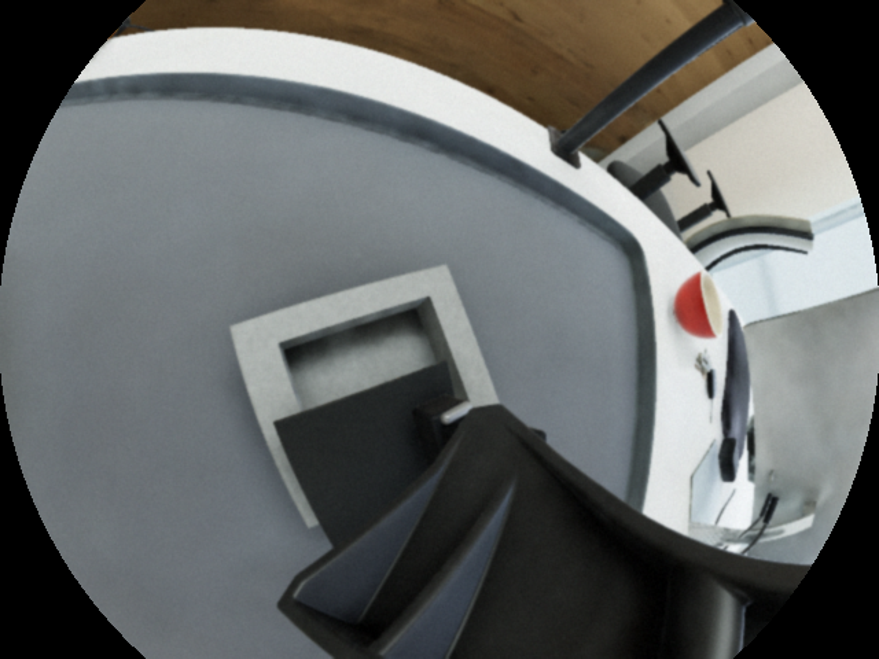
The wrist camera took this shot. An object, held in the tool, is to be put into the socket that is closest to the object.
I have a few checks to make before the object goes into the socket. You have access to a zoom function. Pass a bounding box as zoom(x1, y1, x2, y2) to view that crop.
zoom(100, 159, 600, 659)
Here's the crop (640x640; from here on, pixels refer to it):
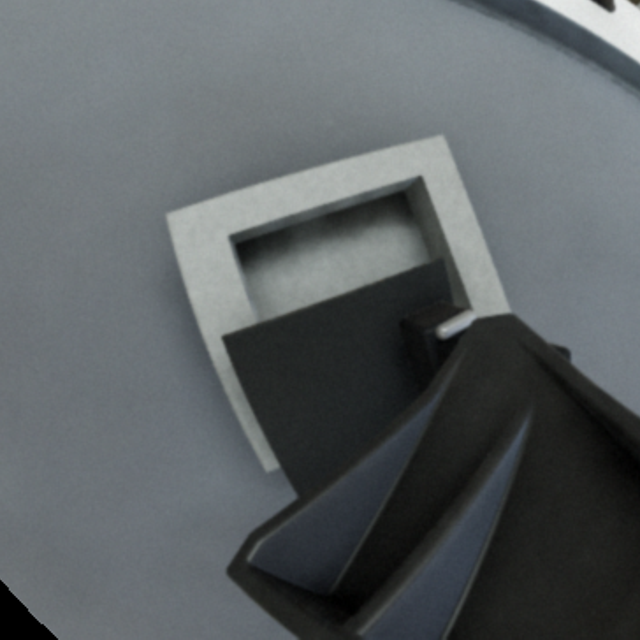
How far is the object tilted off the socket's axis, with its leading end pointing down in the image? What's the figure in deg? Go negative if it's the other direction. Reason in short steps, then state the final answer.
Leading end at [368, 383]
10 mm back along its center line: [382, 396]
If it were straight, that would be at [376, 390]
The difference has a component of 5.9 px down in the image
At about 3.34 px/mm, that's 5.9 / 3.34 = 1.8 mm
Its back end leans asin(1.8 / 10) = 10° that way, so its leading end points up in the image
Answer: -10
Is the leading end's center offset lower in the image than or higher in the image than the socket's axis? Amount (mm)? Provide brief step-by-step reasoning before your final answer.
Leading end at [368, 383], socket at [360, 288]
Gap along the axis ≈ 11.3 mm
Pushed straight in, it lands at [360, 376]
Its miss has a component of 88.4 px down in the image
Scale that way ≈ 2.97 px/mm
Offset = 88.4 / 2.97 = 29.8 mm
Answer: Lower, 29.8 mm
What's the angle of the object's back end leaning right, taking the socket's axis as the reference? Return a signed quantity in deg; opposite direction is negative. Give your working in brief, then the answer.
Leading end at [368, 383]
10 mm back along its center line: [382, 396]
If it were straight, that would be at [376, 390]
The difference has a component of 6.6 px right
At about 3.42 px/mm, that's 6.6 / 3.42 = 1.9 mm
Its back end leans asin(1.9 / 10) = 11° that way, so its leading end points left
Answer: 11
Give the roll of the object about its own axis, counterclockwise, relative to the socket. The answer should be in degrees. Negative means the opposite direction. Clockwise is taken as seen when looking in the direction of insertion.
-2
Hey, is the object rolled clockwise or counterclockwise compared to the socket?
Clockwise
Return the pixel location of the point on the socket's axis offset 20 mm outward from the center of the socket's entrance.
[375, 286]
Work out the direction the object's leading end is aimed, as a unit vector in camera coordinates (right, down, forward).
[-0.55, 0.00, 0.83]
